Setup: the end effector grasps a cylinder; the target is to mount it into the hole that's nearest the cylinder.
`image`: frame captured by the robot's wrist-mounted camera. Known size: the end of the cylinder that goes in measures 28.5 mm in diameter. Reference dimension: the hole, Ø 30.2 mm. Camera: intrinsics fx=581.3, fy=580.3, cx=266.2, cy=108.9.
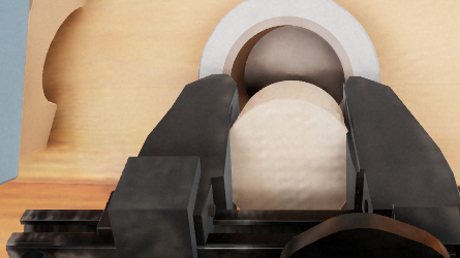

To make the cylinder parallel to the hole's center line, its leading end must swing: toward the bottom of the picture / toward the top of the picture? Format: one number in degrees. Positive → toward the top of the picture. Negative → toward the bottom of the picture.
-1

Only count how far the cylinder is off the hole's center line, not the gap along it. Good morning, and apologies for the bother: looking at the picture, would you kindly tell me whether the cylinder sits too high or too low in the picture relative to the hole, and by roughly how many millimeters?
Too low, by 12.9 mm

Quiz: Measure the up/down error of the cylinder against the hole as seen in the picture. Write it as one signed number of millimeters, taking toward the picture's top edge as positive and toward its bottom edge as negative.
-12.9 mm

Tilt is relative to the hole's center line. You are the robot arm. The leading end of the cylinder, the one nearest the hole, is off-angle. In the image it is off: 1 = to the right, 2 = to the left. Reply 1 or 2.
2

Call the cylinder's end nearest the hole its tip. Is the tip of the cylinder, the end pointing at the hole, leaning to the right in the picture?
No
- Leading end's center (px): (291,134)
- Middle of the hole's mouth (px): (286,83)
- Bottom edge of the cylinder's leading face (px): (291,187)
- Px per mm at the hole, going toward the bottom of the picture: 3.8
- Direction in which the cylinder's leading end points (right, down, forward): [0.07, -0.16, 0.99]
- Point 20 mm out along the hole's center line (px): (275,92)
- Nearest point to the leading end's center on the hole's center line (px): (285,84)
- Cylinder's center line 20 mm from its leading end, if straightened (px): (280,151)
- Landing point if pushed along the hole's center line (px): (293,132)
